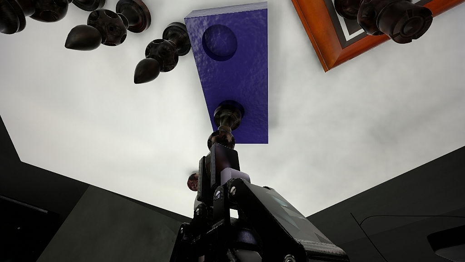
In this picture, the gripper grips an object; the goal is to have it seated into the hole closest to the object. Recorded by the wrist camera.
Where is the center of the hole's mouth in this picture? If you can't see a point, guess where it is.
(230, 111)

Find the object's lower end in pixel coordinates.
(227, 115)

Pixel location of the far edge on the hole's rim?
(228, 121)

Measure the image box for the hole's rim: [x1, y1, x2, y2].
[217, 99, 244, 122]

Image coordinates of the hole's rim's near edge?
(233, 100)

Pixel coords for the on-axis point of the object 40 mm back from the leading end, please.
(223, 139)

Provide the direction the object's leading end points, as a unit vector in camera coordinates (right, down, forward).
[0.09, -0.62, 0.78]

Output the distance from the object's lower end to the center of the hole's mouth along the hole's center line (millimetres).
8.1 mm

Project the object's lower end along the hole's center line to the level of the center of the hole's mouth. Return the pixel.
(228, 111)

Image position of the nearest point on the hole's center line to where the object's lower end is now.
(229, 116)

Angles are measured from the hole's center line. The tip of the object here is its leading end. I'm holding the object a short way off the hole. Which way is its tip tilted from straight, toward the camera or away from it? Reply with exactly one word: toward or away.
away

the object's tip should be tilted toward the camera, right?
yes
